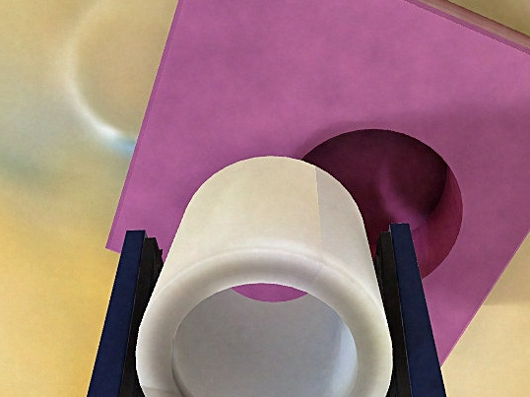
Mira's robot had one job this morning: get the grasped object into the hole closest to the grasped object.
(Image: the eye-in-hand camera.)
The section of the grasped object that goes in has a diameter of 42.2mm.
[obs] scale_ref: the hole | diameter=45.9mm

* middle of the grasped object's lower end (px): [272, 243]
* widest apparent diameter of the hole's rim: 183 px
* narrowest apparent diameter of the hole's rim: 164 px
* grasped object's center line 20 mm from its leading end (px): [269, 286]
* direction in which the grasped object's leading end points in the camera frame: [0.02, -0.43, 0.90]
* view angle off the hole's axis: 25°
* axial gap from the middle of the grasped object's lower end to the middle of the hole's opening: 20.4 mm
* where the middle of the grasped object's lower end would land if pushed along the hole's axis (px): [280, 207]
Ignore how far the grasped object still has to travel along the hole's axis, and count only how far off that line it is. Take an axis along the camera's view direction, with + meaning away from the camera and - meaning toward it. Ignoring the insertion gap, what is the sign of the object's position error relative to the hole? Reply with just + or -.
-
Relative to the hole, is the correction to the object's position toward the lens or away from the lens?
Away from the lens
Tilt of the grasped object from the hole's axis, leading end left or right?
left
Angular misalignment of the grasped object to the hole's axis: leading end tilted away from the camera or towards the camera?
away
